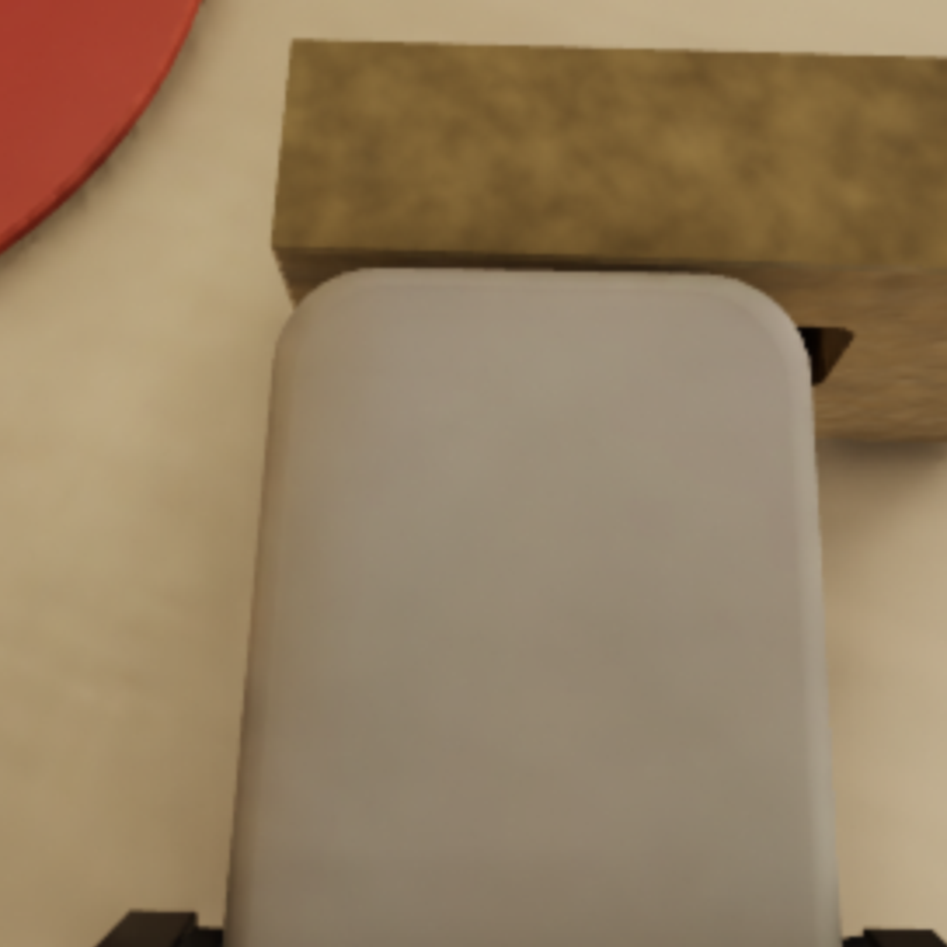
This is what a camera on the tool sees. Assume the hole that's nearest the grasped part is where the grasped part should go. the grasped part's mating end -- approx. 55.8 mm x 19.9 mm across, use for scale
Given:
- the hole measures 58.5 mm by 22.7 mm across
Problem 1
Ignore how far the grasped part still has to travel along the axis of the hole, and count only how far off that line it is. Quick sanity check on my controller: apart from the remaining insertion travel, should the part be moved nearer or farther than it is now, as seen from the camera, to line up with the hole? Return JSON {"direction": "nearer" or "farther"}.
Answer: {"direction": "farther"}
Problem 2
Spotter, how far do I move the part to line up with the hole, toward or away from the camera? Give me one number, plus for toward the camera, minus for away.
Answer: -26.8 mm
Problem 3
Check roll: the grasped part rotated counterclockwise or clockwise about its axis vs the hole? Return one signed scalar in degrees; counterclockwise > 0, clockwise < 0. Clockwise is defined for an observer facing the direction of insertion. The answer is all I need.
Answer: 0.8
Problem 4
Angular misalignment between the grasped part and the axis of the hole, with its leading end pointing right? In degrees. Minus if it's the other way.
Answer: -0.4
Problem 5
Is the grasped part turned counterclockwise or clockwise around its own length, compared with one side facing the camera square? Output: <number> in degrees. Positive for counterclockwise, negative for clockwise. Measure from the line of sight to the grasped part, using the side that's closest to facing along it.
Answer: -0.6
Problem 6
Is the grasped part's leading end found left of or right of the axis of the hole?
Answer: Left
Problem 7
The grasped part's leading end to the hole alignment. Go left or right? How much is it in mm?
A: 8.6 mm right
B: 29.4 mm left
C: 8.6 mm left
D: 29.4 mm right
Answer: A
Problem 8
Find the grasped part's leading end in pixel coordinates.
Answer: (540, 297)
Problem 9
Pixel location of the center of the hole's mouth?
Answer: (611, 351)
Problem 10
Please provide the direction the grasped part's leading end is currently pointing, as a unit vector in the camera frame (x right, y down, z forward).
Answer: [0.03, -0.94, 0.35]
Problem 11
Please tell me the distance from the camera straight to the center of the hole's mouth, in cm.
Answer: 18.1 cm
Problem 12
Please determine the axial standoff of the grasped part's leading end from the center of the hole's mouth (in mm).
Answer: 3.5
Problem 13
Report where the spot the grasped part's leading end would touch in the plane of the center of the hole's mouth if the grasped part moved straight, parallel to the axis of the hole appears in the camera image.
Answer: (541, 268)
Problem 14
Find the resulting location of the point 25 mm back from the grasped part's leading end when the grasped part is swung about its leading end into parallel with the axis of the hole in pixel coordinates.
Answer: (535, 518)
